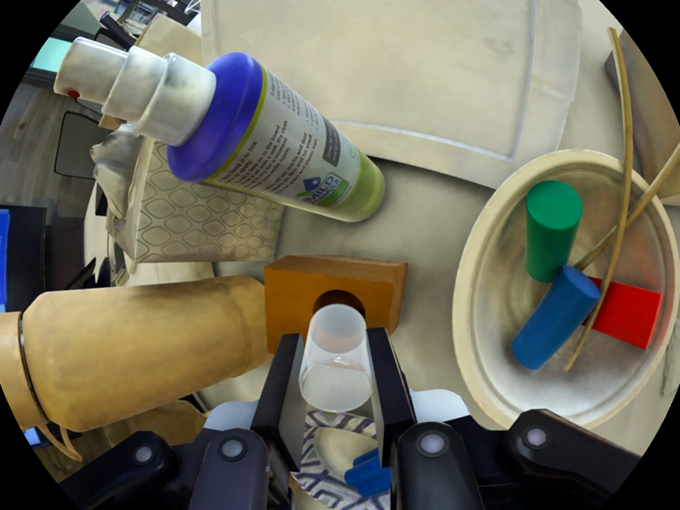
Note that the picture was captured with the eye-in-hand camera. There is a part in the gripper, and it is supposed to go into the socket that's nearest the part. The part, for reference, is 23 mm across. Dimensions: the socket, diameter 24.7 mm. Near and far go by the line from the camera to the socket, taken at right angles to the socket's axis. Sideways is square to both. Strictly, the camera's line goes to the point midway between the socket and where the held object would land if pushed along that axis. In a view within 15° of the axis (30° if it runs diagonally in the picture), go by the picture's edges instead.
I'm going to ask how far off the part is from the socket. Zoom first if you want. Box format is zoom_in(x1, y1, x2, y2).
zoom_in(250, 260, 420, 430)
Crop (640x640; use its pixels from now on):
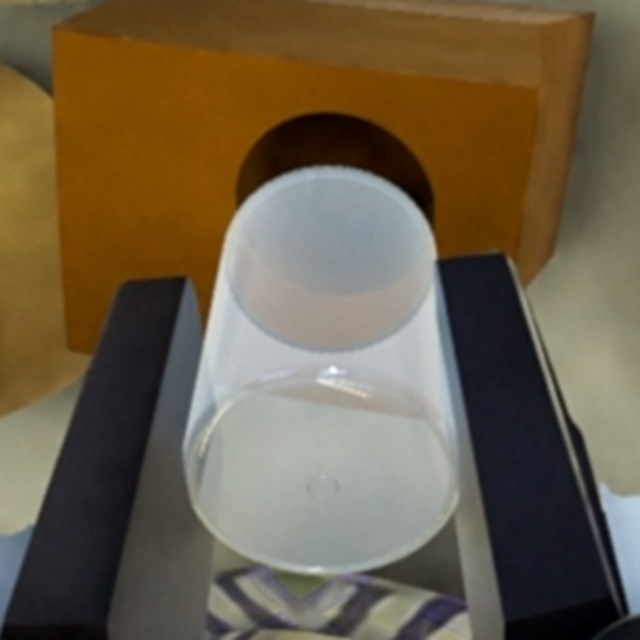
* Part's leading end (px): (329, 264)
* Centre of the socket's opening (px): (333, 208)
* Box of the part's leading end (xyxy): [223, 166, 436, 352]
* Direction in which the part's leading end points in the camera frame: [0.01, -0.18, 0.98]
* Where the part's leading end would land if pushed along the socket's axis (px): (352, 212)
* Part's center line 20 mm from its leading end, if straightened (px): (283, 364)
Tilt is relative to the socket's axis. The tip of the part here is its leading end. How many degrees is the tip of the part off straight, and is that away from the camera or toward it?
5°, away from the camera
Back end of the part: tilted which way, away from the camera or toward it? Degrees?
Toward the camera, 5°
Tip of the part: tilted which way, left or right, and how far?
10° to the left
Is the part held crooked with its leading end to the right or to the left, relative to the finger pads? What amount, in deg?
Right, 1°
